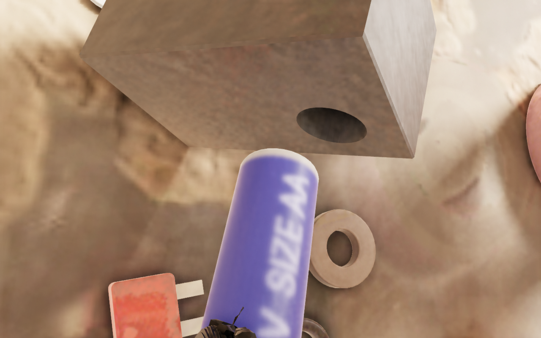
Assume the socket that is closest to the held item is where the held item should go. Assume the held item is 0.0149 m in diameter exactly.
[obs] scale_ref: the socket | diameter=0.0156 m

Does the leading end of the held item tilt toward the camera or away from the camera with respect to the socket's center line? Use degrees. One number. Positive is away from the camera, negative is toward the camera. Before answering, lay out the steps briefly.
If it were straight, the held item would be seen about 69° from end-on
It's seen about 52° from end-on
Its back end leans 69 - 52 = 17° toward the camera, so its leading end points away from the camera
Final answer: 17

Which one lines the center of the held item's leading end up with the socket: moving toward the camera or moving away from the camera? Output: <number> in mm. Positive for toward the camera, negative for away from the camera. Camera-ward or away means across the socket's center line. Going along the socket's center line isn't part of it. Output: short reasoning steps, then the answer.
Leading end at [280, 166], socket at [331, 126]
Gap along the axis ≈ 15.5 mm
Pushed straight in, it lands at [299, 97]
Its miss has a component of 20.2 px toward the camera
Scale that way ≈ 2.25 px/mm
Offset = 20.2 / 2.25 = 9.0 mm
Final answer: -9.0

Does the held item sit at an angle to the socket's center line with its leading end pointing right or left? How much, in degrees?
Left, 5 degrees

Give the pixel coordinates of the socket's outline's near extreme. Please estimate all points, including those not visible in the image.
[336, 109]

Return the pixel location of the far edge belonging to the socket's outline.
[326, 140]

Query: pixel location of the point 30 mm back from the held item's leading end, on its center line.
[253, 320]

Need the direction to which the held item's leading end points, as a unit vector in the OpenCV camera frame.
[0.15, -0.78, 0.61]
